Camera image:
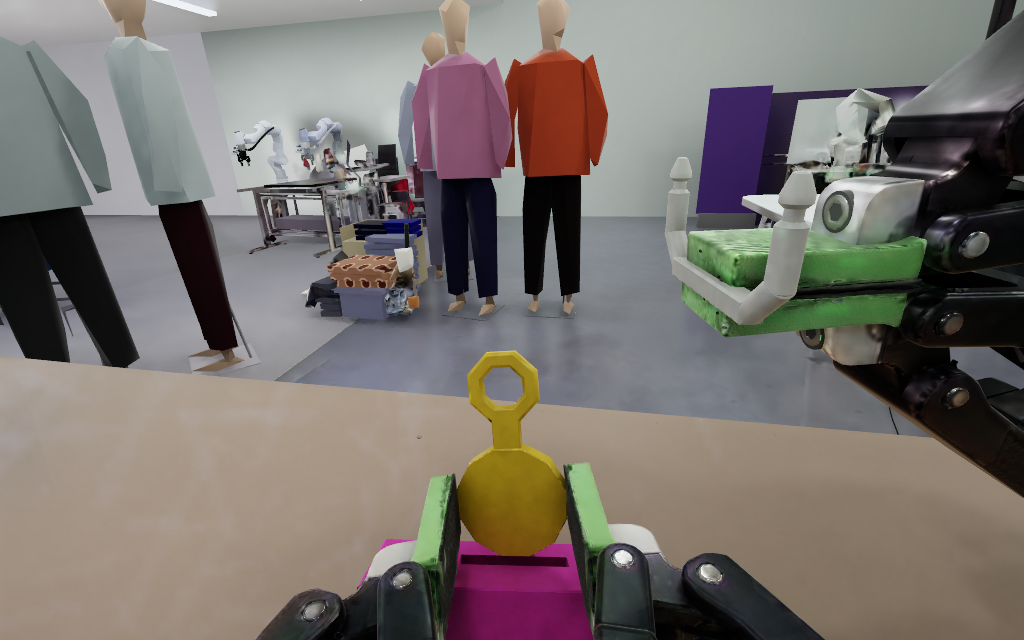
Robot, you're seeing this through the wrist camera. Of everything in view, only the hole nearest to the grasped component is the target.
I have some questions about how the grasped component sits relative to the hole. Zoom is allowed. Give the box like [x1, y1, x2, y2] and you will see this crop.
[370, 300, 690, 620]
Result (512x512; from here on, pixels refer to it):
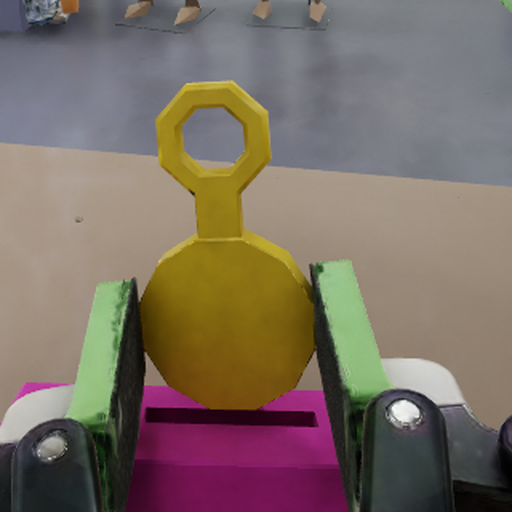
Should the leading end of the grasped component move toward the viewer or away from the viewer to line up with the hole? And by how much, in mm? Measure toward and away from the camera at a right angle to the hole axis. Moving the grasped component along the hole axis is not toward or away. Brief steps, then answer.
Leading end at (234, 402), hole at (230, 416)
Gap along the axis ≈ 4.1 mm
Pushed straight in, it lands at (234, 422)
Its miss has a component of 5.2 px toward the viewer
Scale that way ≈ 2.33 px/mm
Offset = 5.2 / 2.33 = 2.2 mm
Final answer: away, 2.2 mm
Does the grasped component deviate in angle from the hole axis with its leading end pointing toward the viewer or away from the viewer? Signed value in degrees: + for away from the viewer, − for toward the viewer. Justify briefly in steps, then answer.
If it were straight, the grasped component would be seen about 65° from end-on
It's seen about 59° from end-on
Its tail end leans 65 - 59 = 6° toward the viewer, so its leading end points away from the viewer
Final answer: 6
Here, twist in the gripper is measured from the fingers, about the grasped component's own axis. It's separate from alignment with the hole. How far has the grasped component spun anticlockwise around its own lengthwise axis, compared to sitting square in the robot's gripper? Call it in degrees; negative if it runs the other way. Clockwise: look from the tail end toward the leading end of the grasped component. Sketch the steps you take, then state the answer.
Across its leading end, its midline runs from (200, 401) to (270, 402)
Square in the fingers, that would run from (199, 405) to (270, 399)
So it's rolled about 10° clockwise
Final answer: -10
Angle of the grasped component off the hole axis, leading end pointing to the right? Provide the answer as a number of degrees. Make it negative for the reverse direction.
7
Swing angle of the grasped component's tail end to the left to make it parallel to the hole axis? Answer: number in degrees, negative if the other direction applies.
-7
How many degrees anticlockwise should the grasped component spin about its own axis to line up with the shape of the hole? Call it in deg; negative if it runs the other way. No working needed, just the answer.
11
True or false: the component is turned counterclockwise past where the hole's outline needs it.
False
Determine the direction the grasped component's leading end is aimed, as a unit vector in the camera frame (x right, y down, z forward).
[0.08, 0.99, 0.06]
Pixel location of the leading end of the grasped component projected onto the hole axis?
(231, 397)
